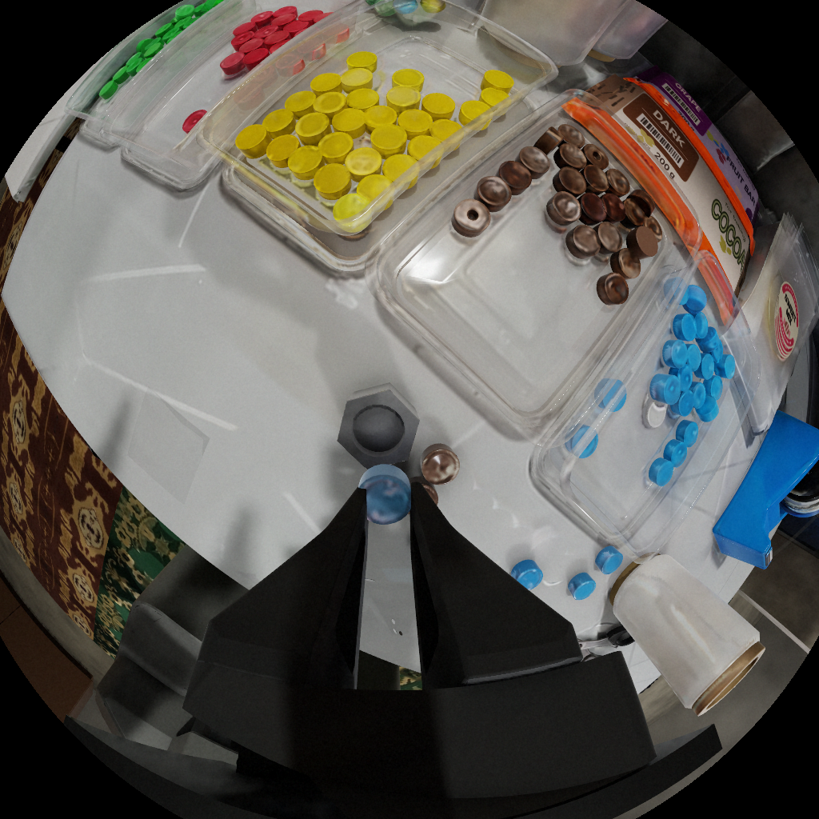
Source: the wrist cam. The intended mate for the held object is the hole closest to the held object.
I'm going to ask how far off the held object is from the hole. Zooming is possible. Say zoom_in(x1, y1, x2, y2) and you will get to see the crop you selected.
zoom_in(290, 360, 460, 530)
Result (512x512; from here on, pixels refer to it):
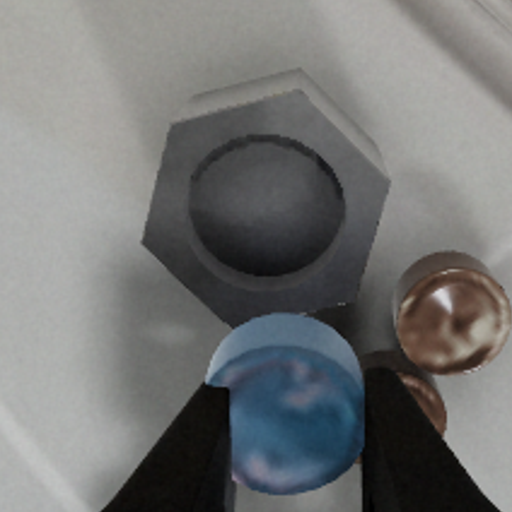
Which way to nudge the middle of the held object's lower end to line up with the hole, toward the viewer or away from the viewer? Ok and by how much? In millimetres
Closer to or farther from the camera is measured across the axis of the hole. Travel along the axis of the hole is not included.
15.6 mm toward
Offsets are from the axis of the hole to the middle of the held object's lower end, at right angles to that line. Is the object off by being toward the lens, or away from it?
Away from the lens, 15.6 mm.
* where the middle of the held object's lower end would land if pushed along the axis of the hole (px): (288, 320)
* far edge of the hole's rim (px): (256, 291)
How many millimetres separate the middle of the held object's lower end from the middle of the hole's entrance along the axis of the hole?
Unclear from nearly end-on: probably 20 to 35 mm. A look from the side would settle it.
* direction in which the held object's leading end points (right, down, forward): [-0.05, -0.19, 0.98]
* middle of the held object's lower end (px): (285, 382)
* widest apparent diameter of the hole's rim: 165 px
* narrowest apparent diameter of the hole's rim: 157 px
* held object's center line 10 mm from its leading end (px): (283, 418)
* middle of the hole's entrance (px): (264, 214)
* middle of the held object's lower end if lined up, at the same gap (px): (256, 260)
